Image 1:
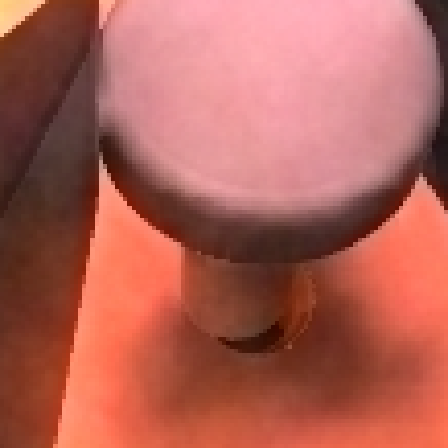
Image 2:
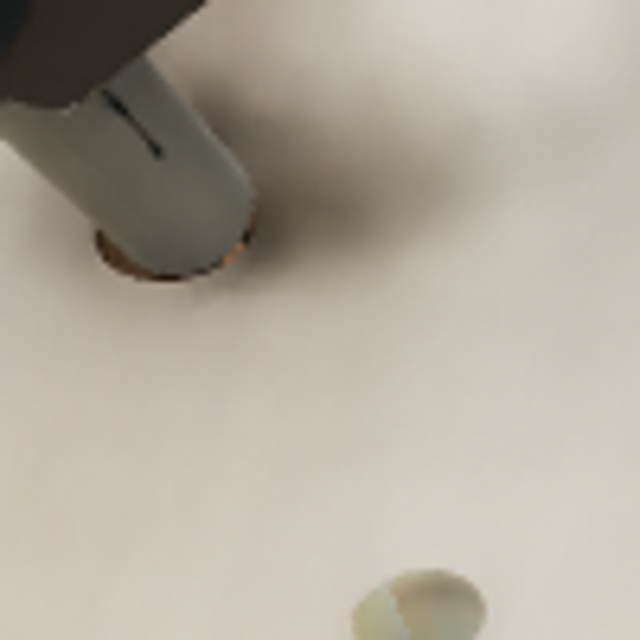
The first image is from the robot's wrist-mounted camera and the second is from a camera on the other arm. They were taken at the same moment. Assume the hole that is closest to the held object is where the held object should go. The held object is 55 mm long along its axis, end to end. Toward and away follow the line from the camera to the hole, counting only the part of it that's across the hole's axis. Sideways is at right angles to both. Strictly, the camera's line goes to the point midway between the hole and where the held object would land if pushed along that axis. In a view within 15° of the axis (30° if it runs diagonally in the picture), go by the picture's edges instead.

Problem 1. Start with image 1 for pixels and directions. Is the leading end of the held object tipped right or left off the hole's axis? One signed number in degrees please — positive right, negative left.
6

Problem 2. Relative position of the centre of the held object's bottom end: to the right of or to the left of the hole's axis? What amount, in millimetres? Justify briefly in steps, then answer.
Leading end at (233, 291), hole at (258, 297)
Gap along the axis ≈ 4.5 mm
Pushed straight in, it lands at (227, 294)
Its miss has a component of 31.0 px left
Scale that way ≈ 7.28 px/mm
Offset = 31.0 / 7.28 = 4.3 mm
Final answer: left, 4.3 mm

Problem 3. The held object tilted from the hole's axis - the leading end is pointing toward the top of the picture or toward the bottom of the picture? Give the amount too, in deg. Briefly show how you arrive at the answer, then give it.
Leading end at (233, 291)
50 mm back along its center line: (267, 87)
If it were straight, that would be at (340, 246)
The difference has a component of 166.6 px toward the top of the picture
At about 10.55 px/mm, that's 166.6 / 10.55 = 15.8 mm
Its rear end leans asin(15.8 / 50) = 18° that way, so its leading end points toward the bottom of the picture
Final answer: down, 18°

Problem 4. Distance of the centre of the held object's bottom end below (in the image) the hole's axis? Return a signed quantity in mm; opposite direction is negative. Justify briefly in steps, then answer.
Leading end at (233, 291), hole at (258, 297)
Gap along the axis ≈ 4.5 mm
Pushed straight in, it lands at (227, 294)
Its miss has a component of 3.9 px toward the top of the picture
Scale that way ≈ 7.19 px/mm
Offset = 3.9 / 7.19 = 0.5 mm
Final answer: -0.5

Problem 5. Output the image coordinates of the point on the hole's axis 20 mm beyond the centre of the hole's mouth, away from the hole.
(294, 285)

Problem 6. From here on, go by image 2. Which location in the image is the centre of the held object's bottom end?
(186, 212)

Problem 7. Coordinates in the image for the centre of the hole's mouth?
(175, 224)

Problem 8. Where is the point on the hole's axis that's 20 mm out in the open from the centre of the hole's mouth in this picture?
(108, 67)

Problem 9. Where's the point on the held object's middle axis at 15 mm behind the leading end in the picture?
(112, 135)

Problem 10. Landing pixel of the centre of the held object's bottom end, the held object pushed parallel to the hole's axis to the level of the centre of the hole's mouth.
(200, 246)
